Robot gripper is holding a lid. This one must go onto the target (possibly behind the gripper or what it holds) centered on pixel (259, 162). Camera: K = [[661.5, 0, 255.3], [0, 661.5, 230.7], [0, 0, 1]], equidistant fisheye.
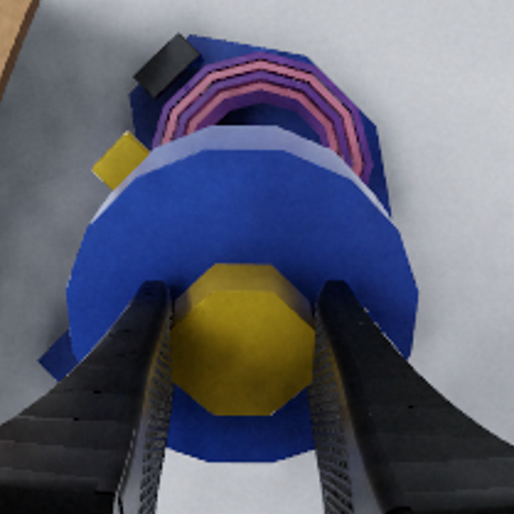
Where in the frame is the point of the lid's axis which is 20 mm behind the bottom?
x=242, y=311
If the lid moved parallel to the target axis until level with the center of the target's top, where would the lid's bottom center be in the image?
x=247, y=263
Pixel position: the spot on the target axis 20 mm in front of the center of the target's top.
x=257, y=156
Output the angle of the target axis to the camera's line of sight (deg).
4
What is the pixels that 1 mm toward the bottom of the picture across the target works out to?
3.6
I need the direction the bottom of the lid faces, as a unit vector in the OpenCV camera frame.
[-0.02, -0.32, 0.95]
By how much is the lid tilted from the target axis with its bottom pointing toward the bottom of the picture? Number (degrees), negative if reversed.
-17
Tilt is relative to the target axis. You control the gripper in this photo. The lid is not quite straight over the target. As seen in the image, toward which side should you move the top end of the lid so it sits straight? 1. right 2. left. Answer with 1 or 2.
2
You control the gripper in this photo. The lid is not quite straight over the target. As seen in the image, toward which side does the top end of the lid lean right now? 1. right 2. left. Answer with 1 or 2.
1
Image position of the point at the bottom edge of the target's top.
x=259, y=275
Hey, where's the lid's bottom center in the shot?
x=242, y=274
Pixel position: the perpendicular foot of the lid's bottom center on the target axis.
x=256, y=154
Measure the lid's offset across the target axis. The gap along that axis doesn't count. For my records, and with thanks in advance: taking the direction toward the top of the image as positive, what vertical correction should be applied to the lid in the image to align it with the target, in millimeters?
+28 mm
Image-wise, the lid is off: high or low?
Low
